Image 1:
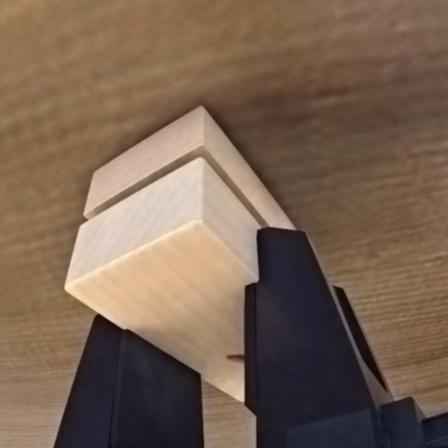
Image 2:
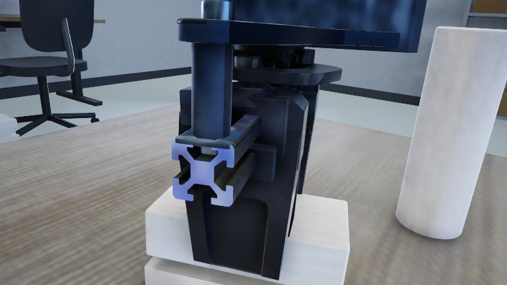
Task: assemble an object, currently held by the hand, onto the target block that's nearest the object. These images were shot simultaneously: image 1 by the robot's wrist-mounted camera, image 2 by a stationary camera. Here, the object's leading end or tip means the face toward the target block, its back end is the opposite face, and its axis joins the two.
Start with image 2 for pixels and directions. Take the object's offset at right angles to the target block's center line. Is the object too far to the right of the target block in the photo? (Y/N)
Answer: Y
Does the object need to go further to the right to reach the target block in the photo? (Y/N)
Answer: N
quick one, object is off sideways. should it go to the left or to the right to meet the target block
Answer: to the left
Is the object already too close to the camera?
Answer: Yes
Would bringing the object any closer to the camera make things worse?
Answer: Yes
